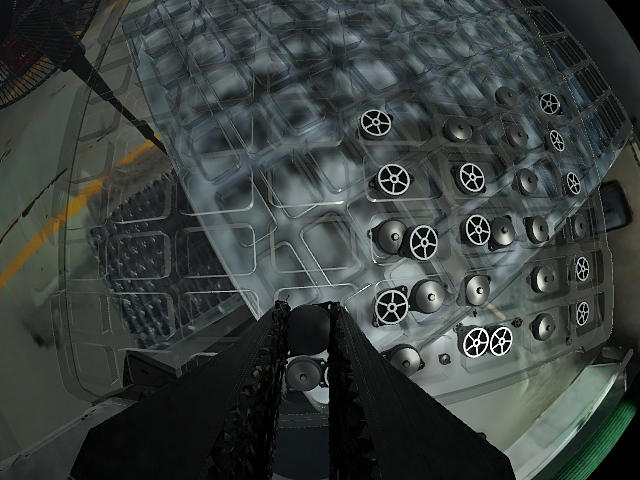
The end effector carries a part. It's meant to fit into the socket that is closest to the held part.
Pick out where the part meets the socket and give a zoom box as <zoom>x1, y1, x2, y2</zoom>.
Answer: <zoom>210, 230, 400, 420</zoom>
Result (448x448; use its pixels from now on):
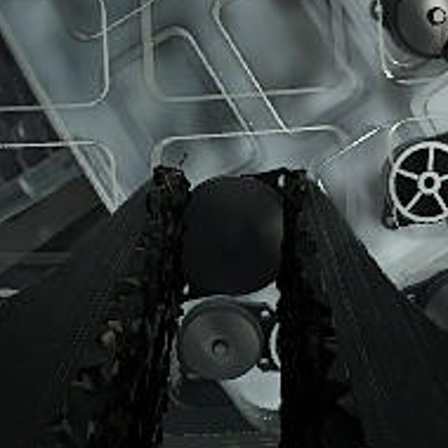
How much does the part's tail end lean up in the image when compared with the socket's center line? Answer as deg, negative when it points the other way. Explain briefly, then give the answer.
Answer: Leading end at (233, 234)
10 mm back along its center line: (233, 238)
If it were straight, that would be at (232, 248)
The difference has a component of 10.0 px up in the image
At about 6.77 px/mm, that's 10.0 / 6.77 = 1.5 mm
Its tail end leans asin(1.5 / 10) = 9° that way, so its leading end points down in the image
=> +9
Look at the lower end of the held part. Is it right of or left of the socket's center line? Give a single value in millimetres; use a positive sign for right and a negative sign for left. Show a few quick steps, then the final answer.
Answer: Leading end at (233, 234), socket at (254, 195)
Gap along the axis ≈ 31.2 mm
Pushed straight in, it lands at (235, 203)
Its miss has a component of 19.8 px left
Scale that way ≈ 4.94 px/mm
Offset = 19.8 / 4.94 = 4.0 mm
=> -4.0
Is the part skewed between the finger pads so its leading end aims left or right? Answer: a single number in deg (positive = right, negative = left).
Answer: -1
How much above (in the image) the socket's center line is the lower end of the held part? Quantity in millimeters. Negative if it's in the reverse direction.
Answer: -1.7
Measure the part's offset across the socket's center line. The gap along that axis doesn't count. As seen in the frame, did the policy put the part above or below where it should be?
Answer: Below
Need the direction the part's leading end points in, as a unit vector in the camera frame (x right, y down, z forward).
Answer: [-0.04, 0.26, 0.97]
